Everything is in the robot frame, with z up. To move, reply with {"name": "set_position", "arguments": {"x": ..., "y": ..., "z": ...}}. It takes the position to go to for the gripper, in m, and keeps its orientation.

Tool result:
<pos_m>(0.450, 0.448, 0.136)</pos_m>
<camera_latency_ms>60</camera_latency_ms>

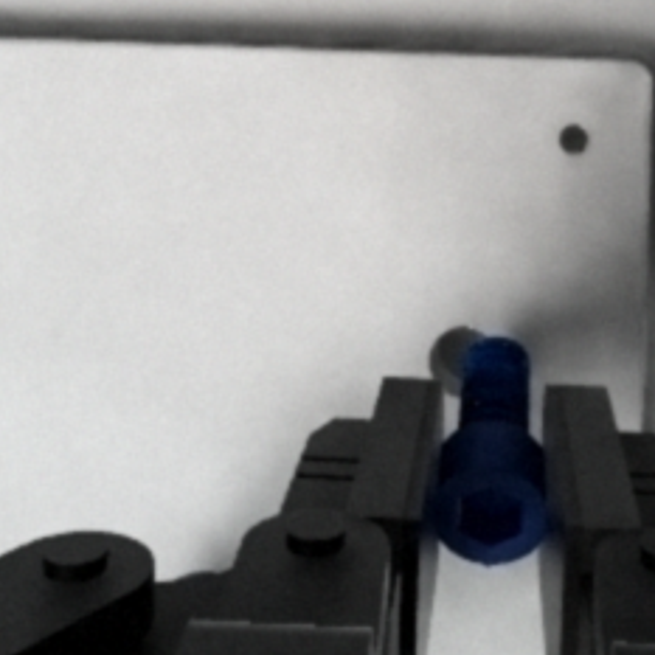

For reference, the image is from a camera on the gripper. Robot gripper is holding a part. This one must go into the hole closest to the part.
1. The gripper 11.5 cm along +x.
{"name": "set_position", "arguments": {"x": 0.565, "y": 0.448, "z": 0.136}}
